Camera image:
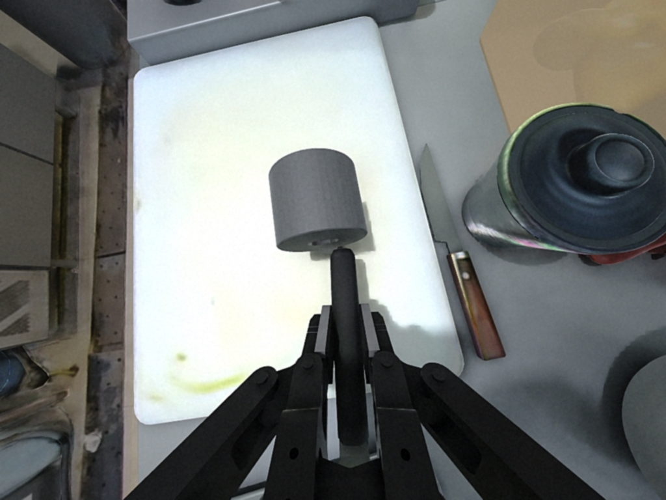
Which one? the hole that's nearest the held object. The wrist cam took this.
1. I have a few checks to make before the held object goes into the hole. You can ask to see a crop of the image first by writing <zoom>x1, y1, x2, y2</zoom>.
<zoom>280, 180, 420, 320</zoom>
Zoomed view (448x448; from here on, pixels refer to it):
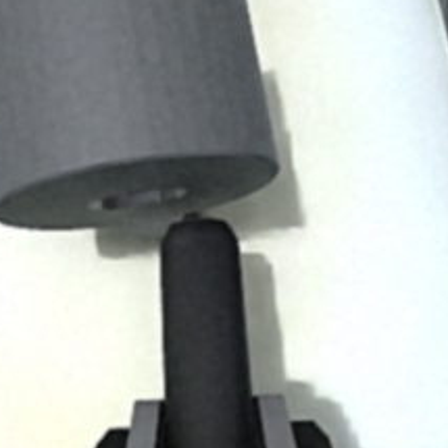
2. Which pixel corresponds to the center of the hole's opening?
(136, 199)
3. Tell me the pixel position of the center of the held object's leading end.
(197, 223)
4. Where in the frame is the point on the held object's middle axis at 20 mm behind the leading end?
(203, 311)
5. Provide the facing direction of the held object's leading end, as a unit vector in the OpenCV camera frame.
[-0.04, -0.91, 0.40]
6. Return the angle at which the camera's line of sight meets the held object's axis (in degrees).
66
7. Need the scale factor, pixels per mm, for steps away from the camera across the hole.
1.0
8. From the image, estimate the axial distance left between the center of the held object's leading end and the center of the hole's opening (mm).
6.3
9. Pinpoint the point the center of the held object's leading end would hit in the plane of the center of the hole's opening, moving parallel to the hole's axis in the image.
(192, 195)
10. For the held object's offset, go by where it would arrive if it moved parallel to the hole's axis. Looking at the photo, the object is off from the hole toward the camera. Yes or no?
No
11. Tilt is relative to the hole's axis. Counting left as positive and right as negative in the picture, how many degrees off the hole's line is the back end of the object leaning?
6°
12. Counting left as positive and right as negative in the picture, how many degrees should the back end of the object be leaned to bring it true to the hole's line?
-6°
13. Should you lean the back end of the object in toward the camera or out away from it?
away
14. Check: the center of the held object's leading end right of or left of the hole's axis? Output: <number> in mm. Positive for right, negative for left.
12.1
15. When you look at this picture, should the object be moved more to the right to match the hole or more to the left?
left
